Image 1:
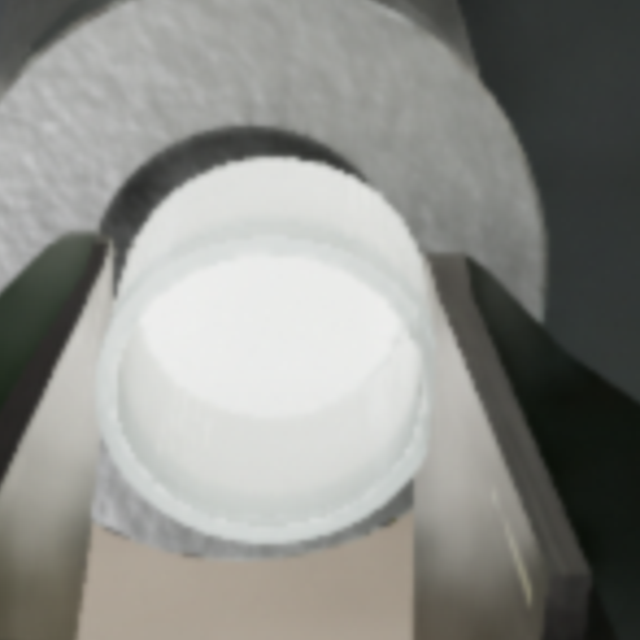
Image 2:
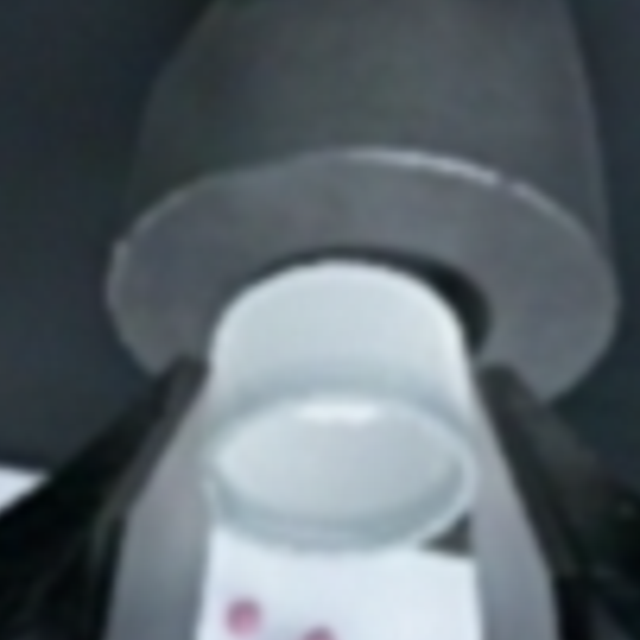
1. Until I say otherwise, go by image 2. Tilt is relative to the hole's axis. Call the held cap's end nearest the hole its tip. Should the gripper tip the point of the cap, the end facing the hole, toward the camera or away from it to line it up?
Toward the camera

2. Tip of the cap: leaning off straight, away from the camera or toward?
Away

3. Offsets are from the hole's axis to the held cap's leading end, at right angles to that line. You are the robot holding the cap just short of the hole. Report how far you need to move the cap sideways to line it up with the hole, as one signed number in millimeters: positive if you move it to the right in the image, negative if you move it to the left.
+3.0 mm

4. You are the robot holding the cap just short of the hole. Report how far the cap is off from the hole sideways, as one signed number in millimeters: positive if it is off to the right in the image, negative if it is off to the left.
-3.0 mm

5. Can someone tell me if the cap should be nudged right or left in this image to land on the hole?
It should be nudged right.
